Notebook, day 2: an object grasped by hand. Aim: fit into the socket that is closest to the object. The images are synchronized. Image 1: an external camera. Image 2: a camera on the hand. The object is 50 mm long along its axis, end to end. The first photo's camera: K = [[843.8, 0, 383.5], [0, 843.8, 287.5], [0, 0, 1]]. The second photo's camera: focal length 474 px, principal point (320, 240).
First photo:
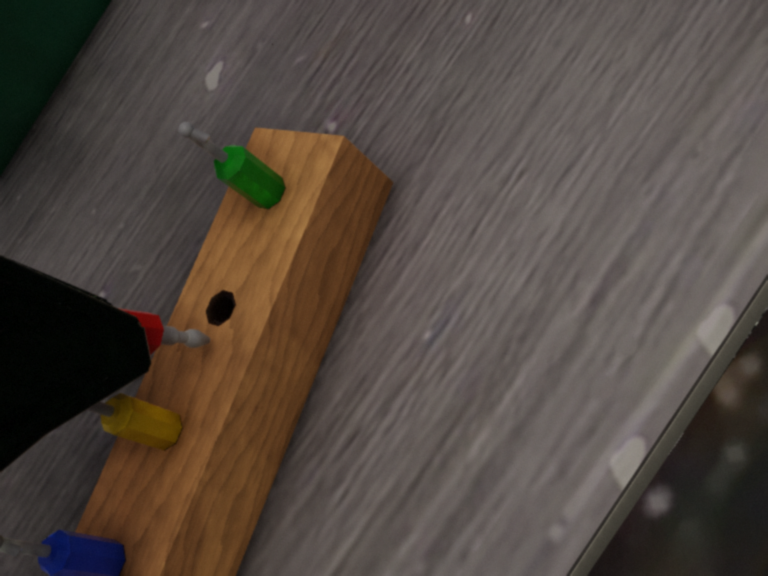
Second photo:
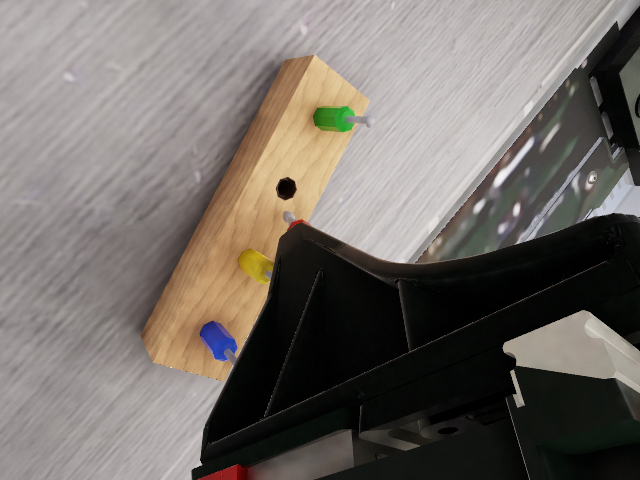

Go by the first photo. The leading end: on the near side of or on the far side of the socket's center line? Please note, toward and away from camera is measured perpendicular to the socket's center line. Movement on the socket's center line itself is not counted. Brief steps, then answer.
The first photo: leading end at (208, 340), socket at (220, 308)
The second photo: leading end at (284, 212), socket at (286, 188)
Let g be the gap along the axis, d the offset away from the first photo's camera, and s the offset downward in the first photo
s ≈ 8.3 mm
In the first photo it looks -1.3 mm out along the axis: 0.74 g + 0.68 d - 0.02 s = -1.3
In the second photo it looks 2.4 mm out along the axis: 0.47 g - 0.84 d - 0.27 s = 2.4
Solving: g = 2.3 mm, d = -4.2 mm
Answer: near side

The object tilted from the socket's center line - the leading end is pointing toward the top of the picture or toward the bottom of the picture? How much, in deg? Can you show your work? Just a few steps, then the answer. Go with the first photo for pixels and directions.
Leading end at (208, 340)
10 mm back along its center line: (175, 336)
If it were straight, that would be at (179, 326)
The difference has a component of 10.9 px toward the bottom of the picture
At about 4.38 px/mm, that's 10.9 / 4.38 = 2.5 mm
Its back end leans asin(2.5 / 10) = 14° that way, so its leading end points toward the top of the picture
Answer: up, 14°

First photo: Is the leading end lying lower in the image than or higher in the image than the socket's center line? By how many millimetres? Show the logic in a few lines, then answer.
Leading end at (208, 340), socket at (220, 308)
Gap along the axis ≈ 2.3 mm
Pushed straight in, it lands at (215, 343)
Its miss has a component of 34.1 px toward the bottom of the picture
Scale that way ≈ 4.12 px/mm
Offset = 34.1 / 4.12 = 8.3 mm
Answer: lower, 8.3 mm
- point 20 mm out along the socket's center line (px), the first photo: (162, 277)
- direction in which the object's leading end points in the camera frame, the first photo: [0.60, 0.14, 0.79]
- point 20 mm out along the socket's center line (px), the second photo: (311, 197)
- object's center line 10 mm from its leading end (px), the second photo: (292, 223)
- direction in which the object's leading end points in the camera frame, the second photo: [-0.36, -0.44, 0.82]
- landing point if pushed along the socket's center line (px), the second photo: (282, 211)

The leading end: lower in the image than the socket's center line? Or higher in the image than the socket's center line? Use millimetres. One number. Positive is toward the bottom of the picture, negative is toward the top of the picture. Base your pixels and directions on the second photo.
9.1

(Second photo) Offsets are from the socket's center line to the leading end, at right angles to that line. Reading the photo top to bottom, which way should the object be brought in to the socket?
Toward the top
